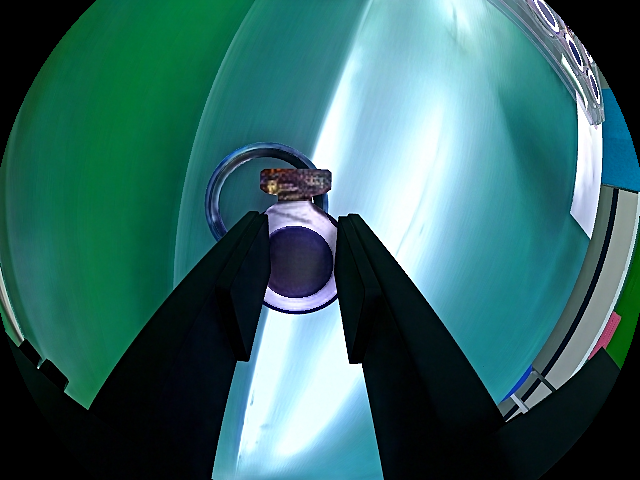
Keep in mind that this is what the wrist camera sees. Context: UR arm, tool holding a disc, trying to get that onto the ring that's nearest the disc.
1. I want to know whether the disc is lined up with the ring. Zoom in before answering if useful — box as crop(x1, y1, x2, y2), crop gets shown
crop(180, 60, 440, 320)
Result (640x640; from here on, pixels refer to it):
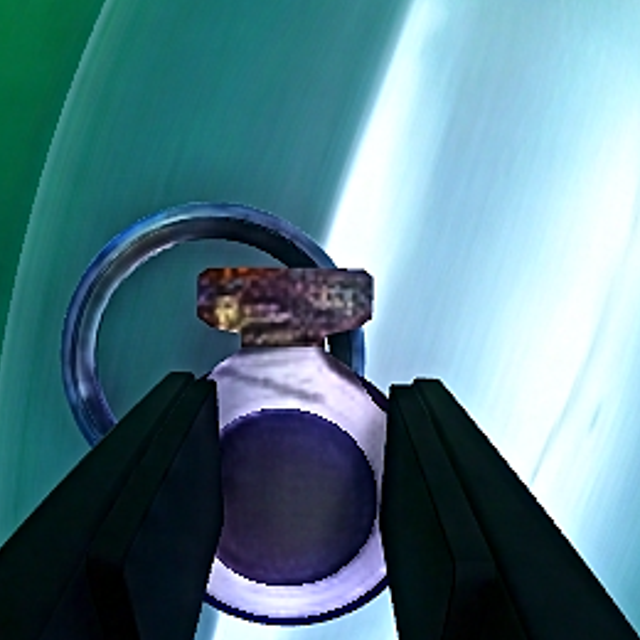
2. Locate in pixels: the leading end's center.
(283, 452)
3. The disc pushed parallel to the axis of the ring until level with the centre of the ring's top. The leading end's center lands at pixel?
(282, 443)
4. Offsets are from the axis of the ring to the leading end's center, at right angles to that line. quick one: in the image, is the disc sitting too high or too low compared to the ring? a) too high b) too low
b
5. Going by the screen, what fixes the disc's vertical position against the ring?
Bring it higher
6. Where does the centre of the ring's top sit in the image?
(206, 361)
